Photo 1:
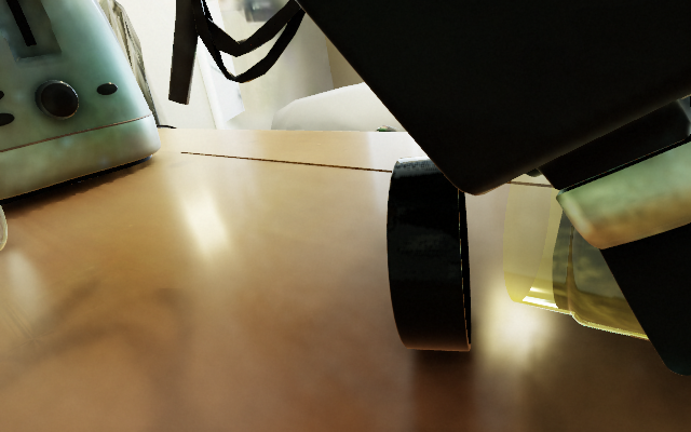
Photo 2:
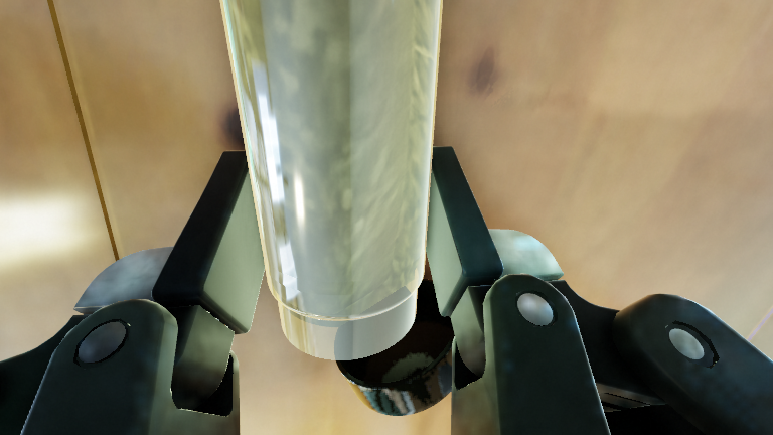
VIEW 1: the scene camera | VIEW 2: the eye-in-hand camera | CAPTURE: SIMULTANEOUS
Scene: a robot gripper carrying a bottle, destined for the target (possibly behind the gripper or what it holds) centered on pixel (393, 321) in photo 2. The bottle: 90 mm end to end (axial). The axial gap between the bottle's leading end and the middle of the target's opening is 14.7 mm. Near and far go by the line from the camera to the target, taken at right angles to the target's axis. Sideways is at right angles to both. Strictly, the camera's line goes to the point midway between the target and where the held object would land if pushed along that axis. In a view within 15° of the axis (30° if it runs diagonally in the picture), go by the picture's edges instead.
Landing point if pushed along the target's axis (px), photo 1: [465, 220]
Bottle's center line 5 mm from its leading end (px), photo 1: [553, 220]
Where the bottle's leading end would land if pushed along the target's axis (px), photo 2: [368, 337]
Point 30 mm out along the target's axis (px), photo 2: [359, 248]
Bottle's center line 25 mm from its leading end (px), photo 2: [347, 229]
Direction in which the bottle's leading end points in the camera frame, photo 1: [-0.80, -0.11, 0.58]
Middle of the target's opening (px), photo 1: [465, 249]
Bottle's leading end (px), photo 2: [350, 304]
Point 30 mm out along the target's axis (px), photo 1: [615, 245]
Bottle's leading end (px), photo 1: [530, 217]
